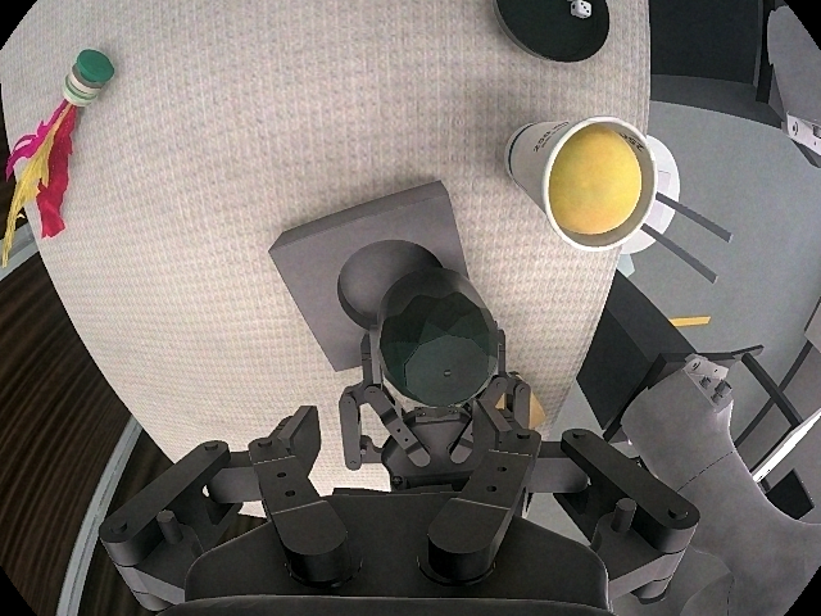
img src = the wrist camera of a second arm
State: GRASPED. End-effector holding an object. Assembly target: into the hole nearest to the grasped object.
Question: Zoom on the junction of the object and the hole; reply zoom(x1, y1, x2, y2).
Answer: zoom(270, 180, 570, 480)
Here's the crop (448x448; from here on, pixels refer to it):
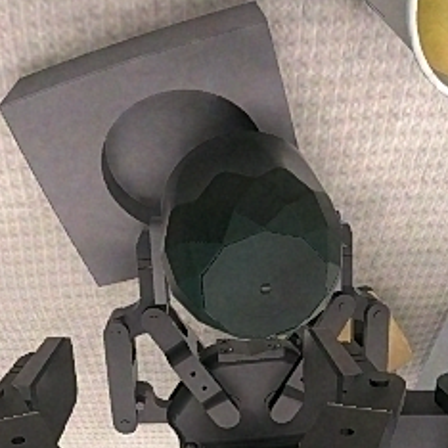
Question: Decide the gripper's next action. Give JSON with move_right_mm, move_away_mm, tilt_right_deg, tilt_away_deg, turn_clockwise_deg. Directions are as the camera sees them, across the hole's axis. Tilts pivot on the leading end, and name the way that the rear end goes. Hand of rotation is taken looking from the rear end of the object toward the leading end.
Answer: {"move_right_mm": -25.2, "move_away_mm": -20.2, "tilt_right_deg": -1, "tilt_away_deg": 11, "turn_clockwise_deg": 0}
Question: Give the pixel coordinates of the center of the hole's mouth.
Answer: (184, 166)
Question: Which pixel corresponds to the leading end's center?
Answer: (242, 208)
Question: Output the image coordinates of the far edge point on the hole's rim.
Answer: (193, 231)
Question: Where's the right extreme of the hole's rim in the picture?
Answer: (267, 158)
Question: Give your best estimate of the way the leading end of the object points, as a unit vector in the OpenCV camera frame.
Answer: [-0.06, -0.40, 0.92]
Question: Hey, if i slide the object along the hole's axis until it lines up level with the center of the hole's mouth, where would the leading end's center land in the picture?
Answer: (240, 196)
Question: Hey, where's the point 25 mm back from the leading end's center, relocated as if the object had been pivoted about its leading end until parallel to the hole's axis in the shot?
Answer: (248, 242)
